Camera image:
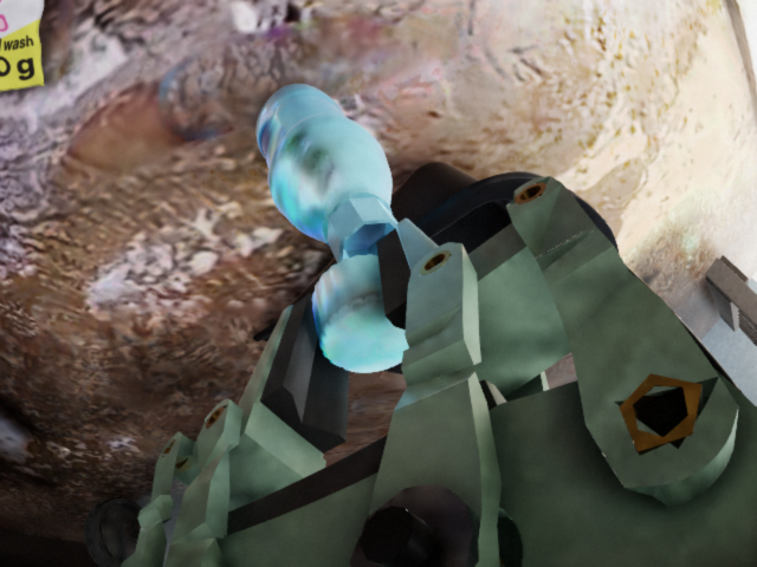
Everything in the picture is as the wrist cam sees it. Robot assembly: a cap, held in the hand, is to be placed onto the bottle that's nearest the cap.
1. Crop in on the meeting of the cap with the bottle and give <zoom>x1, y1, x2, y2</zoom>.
<zoom>260, 170, 450, 360</zoom>
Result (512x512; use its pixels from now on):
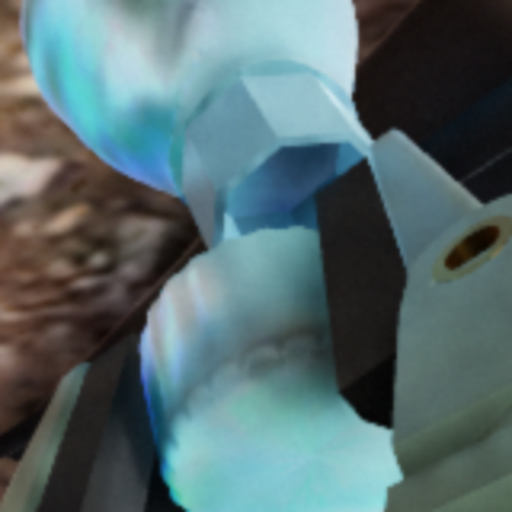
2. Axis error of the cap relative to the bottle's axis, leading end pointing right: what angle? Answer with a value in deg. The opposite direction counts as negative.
+5
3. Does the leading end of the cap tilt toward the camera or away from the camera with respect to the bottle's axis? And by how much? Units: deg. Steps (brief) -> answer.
If it were straight, the cap would be seen about 46° from end-on
It's seen about 40° from end-on
Its rear end leans 46 - 40 = 6° toward the camera, so its leading end points away from the camera
Answer: away, 6°
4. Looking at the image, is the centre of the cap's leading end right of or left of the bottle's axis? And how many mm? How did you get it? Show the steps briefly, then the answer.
Leading end at (274, 338), bottle at (304, 215)
Gap along the axis ≈ 18.5 mm
Pushed straight on, it lands at (230, 246)
Its miss has a component of 80.0 px left
Scale that way ≈ 7.69 px/mm
Offset = 80.0 / 7.69 = 10.4 mm
Answer: left, 10.4 mm
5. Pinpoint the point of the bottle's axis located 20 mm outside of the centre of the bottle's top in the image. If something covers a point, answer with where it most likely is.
(361, 312)
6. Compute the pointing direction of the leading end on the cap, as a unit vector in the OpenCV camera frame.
[-0.23, -0.59, 0.77]
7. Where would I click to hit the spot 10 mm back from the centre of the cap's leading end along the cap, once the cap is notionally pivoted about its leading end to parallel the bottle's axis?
(302, 397)
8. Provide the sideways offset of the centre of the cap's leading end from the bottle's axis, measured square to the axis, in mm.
10.5 mm
